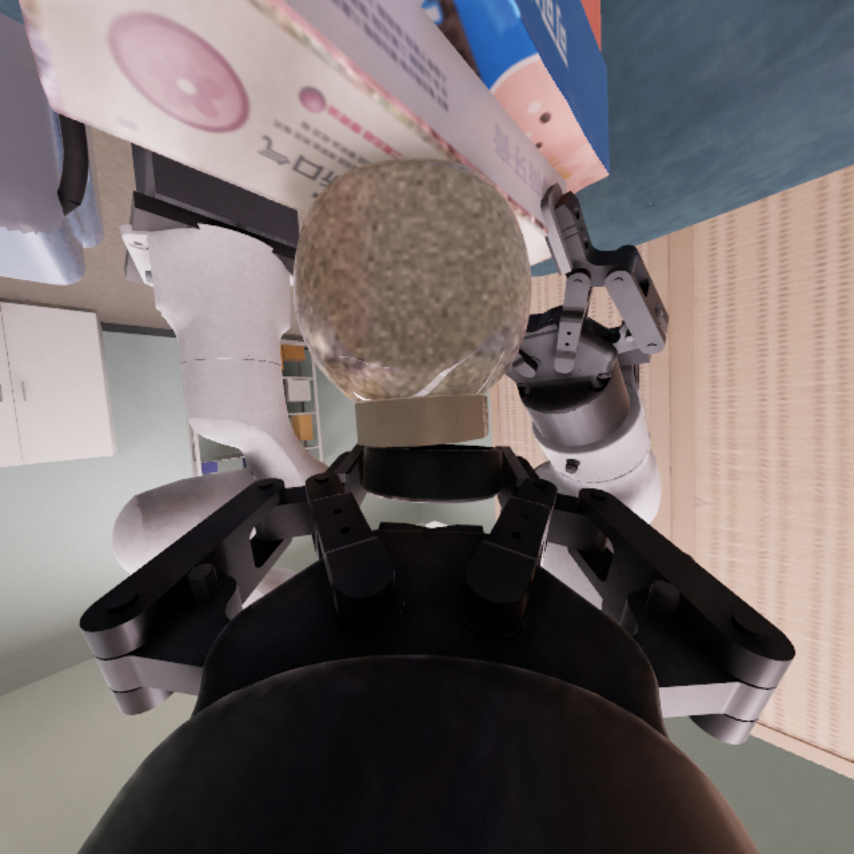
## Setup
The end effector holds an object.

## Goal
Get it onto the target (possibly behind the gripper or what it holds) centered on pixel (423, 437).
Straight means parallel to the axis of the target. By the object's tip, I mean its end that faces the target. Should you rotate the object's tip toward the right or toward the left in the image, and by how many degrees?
Toward the left, 4.7°
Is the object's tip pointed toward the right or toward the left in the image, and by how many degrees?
Toward the right, 4.7°
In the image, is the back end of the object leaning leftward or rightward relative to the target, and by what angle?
Leftward, 4.7°
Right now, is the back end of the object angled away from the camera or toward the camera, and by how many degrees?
Toward the camera, 4.6 degrees
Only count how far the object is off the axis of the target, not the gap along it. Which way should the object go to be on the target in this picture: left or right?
left
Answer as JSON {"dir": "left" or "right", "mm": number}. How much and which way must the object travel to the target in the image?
{"dir": "left", "mm": 4}
